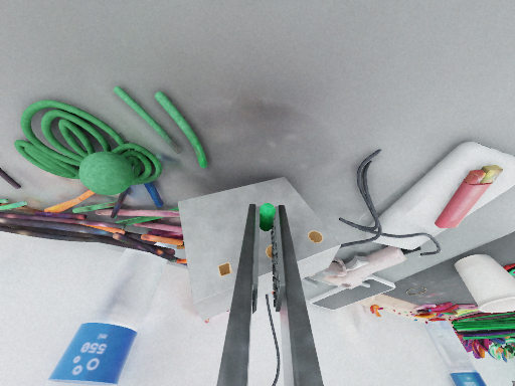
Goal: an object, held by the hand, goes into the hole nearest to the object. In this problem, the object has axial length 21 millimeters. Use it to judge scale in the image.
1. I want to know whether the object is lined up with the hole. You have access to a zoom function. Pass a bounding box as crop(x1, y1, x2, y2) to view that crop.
crop(220, 170, 330, 280)
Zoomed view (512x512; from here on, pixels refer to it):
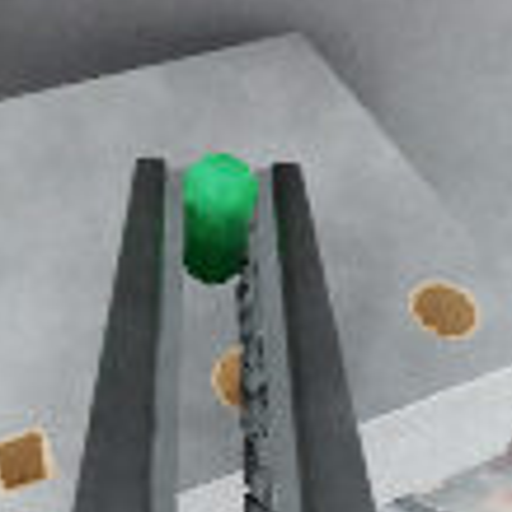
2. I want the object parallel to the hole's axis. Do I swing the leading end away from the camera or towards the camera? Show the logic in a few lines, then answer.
If it were straight, the object would be seen about 38° from end-on
It's seen about 33° from end-on
Its rear end leans 38 - 33 = 5° towards the camera, so its leading end points away from the camera
Answer: Towards
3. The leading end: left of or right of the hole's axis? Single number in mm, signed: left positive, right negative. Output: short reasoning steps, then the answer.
Leading end at (211, 265), hole at (249, 379)
Gap along the axis ≈ 28.2 mm
Pushed straight in, it lands at (201, 374)
Its miss has a component of 48.6 px left
Scale that way ≈ 6.29 px/mm
Offset = 48.6 / 6.29 = 7.7 mm
Answer: 7.7
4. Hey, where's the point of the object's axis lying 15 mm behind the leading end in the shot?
(218, 200)
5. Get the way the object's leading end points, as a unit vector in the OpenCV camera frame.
[-0.03, 0.68, 0.73]
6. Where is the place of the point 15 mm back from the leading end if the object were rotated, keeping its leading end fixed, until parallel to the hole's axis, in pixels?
(218, 193)
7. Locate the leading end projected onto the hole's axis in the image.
(267, 270)
